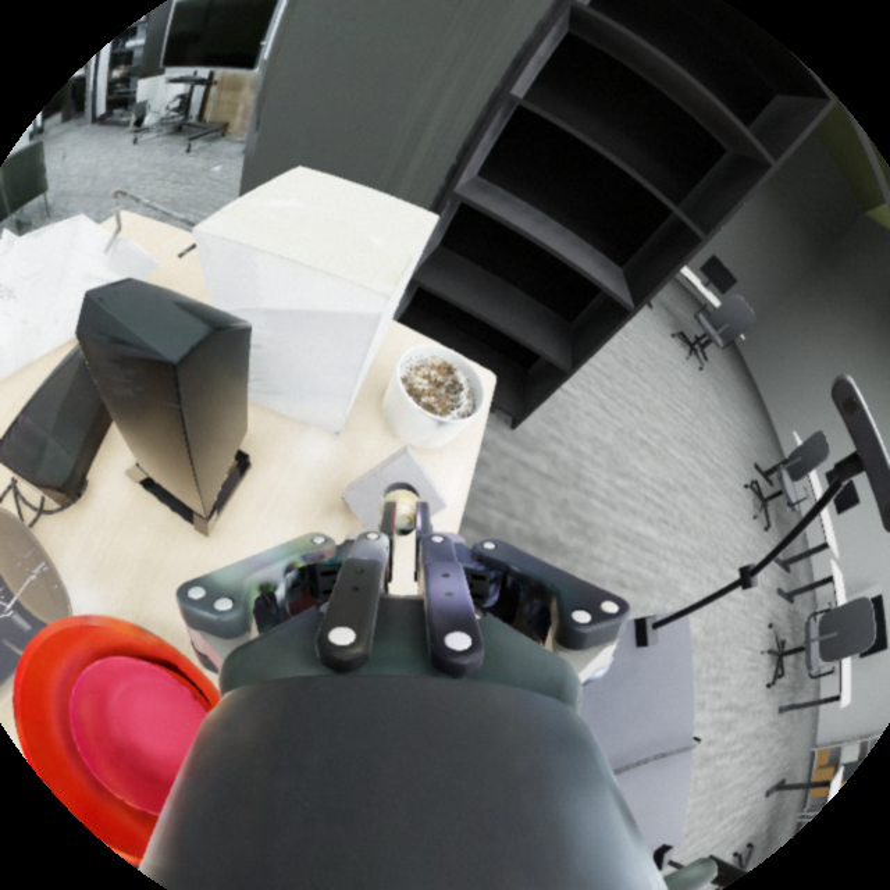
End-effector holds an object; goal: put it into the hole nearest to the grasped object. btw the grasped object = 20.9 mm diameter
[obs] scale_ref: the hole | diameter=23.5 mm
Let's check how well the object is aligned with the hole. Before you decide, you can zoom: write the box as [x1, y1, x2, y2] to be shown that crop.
[340, 410, 480, 550]
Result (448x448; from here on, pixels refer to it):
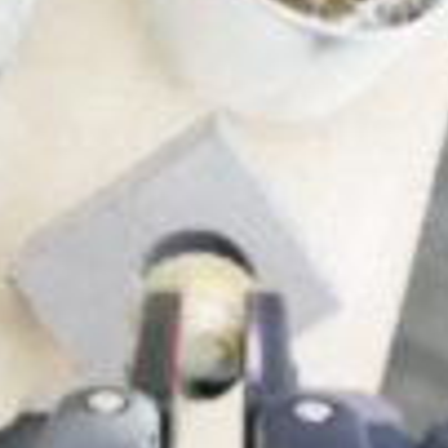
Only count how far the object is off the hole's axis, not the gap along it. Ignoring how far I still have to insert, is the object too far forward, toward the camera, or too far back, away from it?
It's too far forward.
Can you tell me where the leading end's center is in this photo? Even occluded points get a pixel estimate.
(197, 318)
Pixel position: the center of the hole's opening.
(195, 288)
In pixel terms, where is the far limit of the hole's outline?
(193, 346)
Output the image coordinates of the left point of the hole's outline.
(133, 286)
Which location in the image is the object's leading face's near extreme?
(199, 253)
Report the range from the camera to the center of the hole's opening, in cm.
22.2 cm
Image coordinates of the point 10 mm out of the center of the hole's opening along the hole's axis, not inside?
(194, 304)
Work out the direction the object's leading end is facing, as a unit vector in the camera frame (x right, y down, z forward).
[-0.12, -0.11, 0.99]
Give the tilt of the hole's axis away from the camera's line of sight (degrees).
16.3°
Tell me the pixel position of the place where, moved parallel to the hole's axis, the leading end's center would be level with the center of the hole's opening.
(199, 254)
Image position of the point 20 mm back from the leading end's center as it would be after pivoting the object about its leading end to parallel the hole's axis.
(196, 361)
